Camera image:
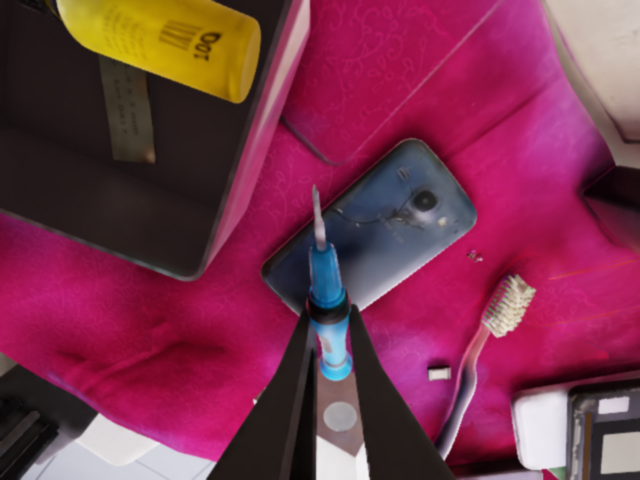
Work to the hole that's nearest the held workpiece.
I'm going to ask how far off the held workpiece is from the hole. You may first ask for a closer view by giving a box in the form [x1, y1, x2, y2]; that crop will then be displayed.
[200, 250, 430, 480]
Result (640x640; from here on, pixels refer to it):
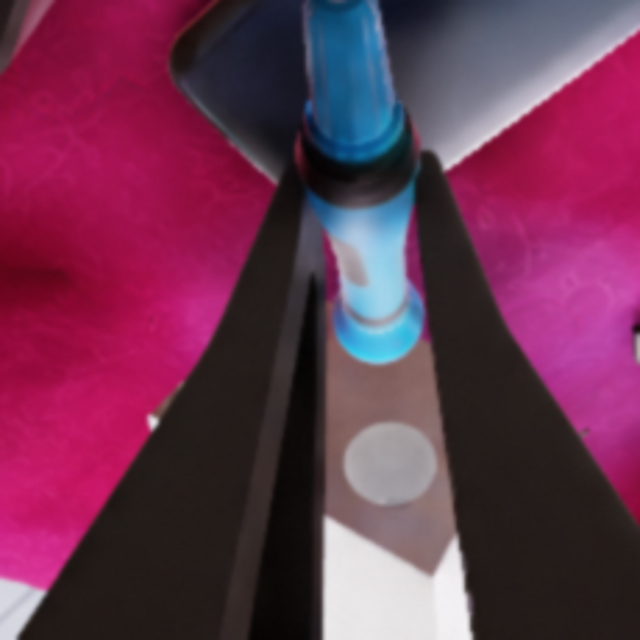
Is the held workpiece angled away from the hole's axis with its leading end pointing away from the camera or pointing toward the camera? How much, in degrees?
Away, 27 deg
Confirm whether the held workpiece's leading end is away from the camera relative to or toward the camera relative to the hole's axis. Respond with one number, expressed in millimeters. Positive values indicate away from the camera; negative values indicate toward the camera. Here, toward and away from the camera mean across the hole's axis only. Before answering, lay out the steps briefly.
Leading end at (378, 316), hole at (390, 461)
Gap along the axis ≈ 31.7 mm
Pushed straight in, it lands at (387, 436)
Its miss has a component of 24.8 px away from the camera
Scale that way ≈ 4.35 px/mm
Offset = 24.8 / 4.35 = 5.7 mm
Answer: 5.7
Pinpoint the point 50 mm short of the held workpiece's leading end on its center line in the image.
(363, 195)
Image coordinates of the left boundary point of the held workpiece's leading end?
(332, 319)
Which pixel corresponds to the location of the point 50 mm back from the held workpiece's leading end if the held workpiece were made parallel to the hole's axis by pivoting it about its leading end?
(359, 87)
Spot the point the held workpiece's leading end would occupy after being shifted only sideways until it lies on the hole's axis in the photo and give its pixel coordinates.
(380, 338)
